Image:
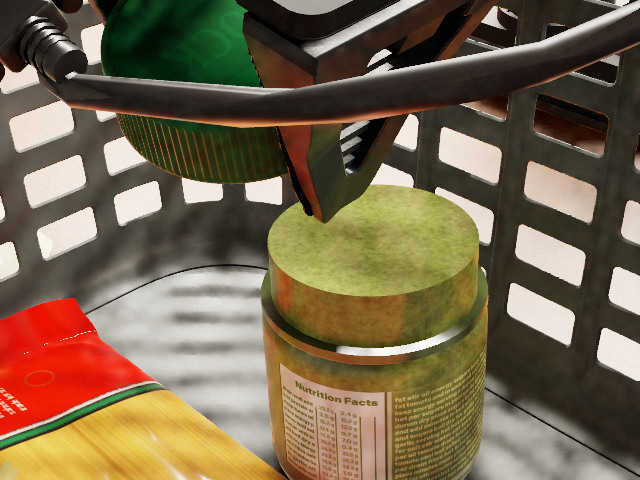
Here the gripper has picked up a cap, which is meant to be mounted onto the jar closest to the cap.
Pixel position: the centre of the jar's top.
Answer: (372, 235)
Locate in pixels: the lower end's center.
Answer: (243, 85)
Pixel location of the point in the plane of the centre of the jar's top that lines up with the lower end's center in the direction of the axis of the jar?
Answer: (256, 238)
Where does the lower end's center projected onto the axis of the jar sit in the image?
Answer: (370, 81)
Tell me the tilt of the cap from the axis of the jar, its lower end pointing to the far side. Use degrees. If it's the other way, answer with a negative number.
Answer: +21
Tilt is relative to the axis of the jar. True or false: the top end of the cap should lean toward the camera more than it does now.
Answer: False
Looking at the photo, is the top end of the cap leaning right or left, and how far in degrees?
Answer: Left, 3°
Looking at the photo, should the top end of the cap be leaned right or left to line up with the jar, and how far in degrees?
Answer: Right, 3°
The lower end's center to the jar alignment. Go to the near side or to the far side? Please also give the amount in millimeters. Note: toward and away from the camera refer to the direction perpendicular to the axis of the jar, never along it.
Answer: near side, 1.0 mm
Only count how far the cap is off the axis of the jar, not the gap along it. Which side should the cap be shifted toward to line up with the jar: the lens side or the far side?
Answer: the lens side
